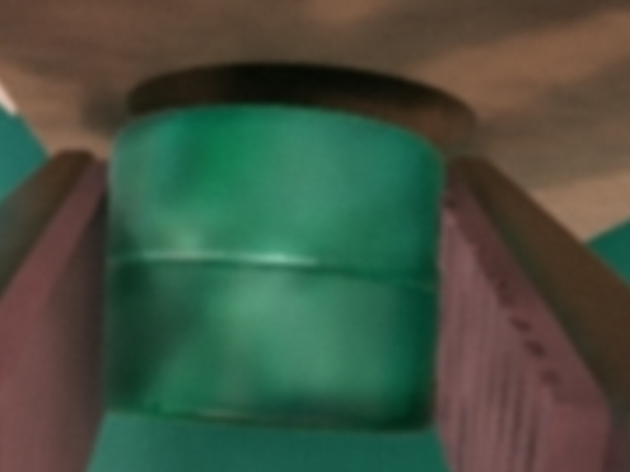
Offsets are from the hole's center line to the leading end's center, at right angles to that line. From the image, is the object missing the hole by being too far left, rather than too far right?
Yes

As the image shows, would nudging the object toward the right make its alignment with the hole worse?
No
